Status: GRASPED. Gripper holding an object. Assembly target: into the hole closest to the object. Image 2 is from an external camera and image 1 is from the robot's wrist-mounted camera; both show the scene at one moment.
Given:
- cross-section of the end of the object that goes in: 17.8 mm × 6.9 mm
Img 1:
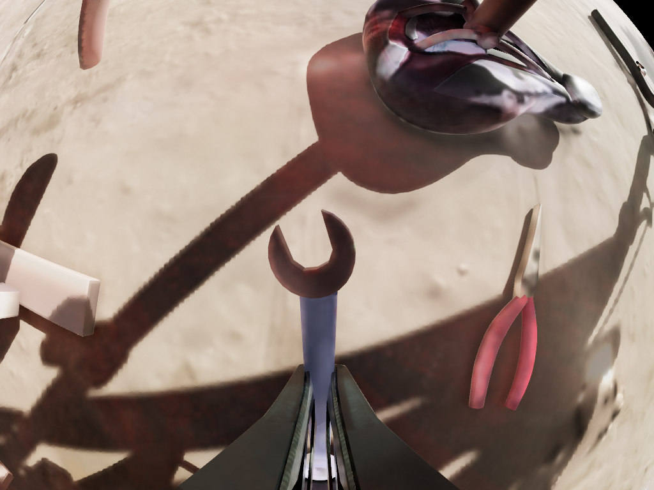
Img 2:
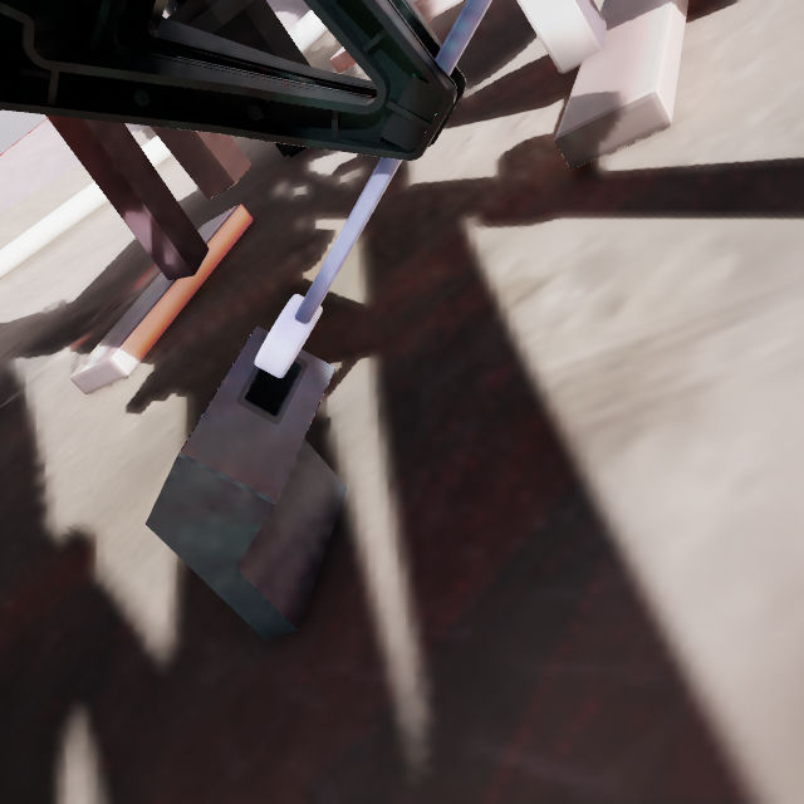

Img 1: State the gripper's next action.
Tilt the object's tail end 7 degrees to the right, pivoting on its leading end. Turn it 3 degrees anticlockwise, as seen from its tail end. Shift the object 1.8 mm away from the viewer. Then slide it straight in.
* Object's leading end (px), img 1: [319, 474]
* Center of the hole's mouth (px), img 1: [318, 474]
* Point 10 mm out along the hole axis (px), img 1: [321, 465]
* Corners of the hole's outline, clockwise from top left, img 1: [299, 466], [337, 467], [339, 481], [298, 480]
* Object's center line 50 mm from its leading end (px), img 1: [317, 417]
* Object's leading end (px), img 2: [271, 366]
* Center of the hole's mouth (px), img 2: [273, 381]
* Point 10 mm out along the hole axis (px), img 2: [290, 350]
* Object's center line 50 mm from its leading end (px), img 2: [377, 175]
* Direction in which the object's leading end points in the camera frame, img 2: [-0.48, 0.70, 0.53]
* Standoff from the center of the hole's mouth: 3.4 mm
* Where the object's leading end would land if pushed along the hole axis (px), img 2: [266, 377]
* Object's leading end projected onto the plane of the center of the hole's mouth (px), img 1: [318, 477]
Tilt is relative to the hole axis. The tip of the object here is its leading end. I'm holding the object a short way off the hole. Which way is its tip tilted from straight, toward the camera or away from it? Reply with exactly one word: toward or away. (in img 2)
toward
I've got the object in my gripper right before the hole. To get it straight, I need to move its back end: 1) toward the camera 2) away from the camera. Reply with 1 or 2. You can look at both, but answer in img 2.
1
